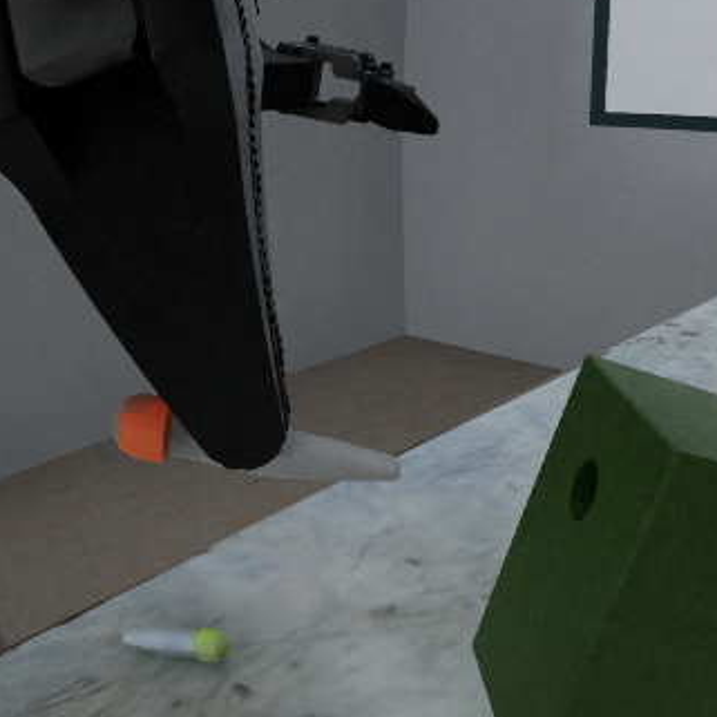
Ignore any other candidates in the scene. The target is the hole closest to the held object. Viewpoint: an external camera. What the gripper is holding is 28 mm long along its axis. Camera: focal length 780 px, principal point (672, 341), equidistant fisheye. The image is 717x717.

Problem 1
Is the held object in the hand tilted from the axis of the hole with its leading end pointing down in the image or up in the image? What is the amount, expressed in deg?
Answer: Up, 6°

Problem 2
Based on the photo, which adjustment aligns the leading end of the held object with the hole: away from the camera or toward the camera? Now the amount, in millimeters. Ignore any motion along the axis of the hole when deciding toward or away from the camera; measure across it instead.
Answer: Away, 2 mm

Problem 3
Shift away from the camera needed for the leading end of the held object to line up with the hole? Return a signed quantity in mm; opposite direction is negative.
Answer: +2

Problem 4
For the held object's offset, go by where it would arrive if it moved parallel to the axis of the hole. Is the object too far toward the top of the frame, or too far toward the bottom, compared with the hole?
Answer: Too far toward the bottom

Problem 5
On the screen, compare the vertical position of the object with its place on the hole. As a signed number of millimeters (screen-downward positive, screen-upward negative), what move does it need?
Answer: -2 mm
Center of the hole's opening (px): (583, 489)
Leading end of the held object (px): (399, 470)
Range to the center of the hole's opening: 8.4 cm
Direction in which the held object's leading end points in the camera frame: [0.87, 0.18, 0.47]
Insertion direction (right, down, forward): [0.83, 0.29, 0.47]
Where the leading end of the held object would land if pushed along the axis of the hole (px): (587, 513)
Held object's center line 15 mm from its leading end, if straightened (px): (246, 428)
